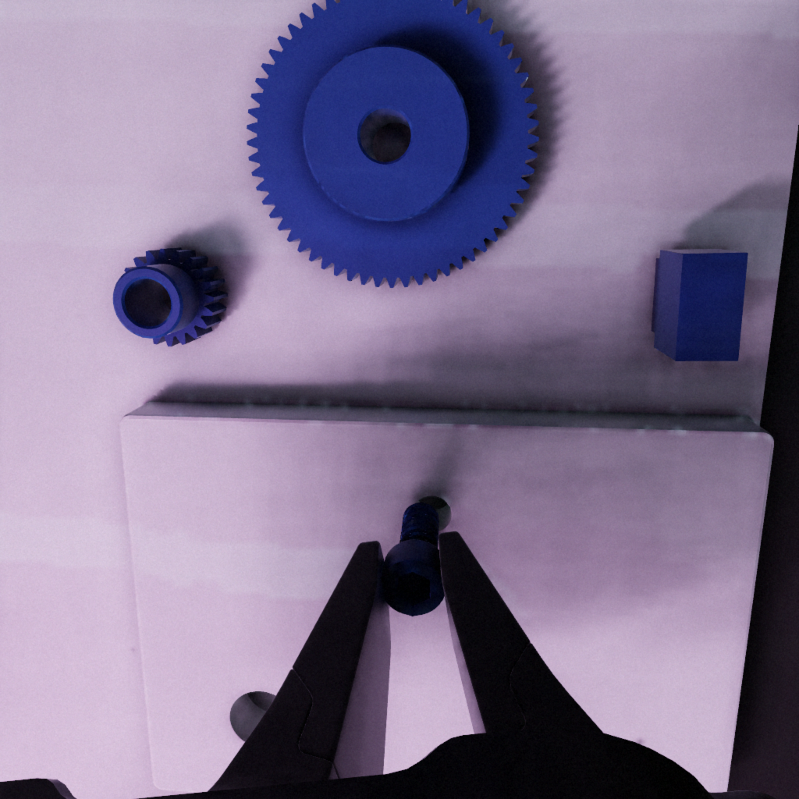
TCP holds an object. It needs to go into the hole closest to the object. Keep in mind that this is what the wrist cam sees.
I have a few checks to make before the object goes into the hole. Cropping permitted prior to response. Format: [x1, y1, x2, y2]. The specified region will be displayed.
[370, 480, 490, 600]
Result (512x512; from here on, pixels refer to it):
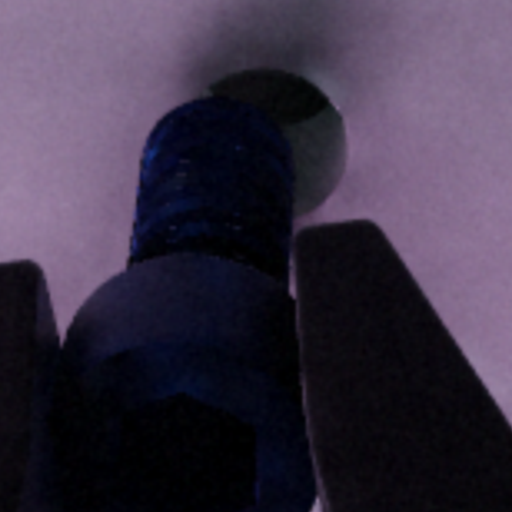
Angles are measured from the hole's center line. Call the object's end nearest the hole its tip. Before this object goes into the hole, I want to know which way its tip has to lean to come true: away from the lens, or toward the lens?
Away from the lens
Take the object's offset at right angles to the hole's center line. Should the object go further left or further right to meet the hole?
right
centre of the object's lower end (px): (218, 159)
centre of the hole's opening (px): (264, 147)
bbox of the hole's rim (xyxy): [182, 70, 345, 222]
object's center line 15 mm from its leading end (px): (201, 303)
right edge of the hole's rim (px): (346, 157)
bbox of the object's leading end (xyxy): [141, 90, 295, 227]
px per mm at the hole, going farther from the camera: 16.9
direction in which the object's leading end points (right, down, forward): [0.08, -0.32, 0.94]
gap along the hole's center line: 2.9 mm
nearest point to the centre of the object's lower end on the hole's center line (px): (262, 168)
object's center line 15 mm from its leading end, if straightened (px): (201, 280)
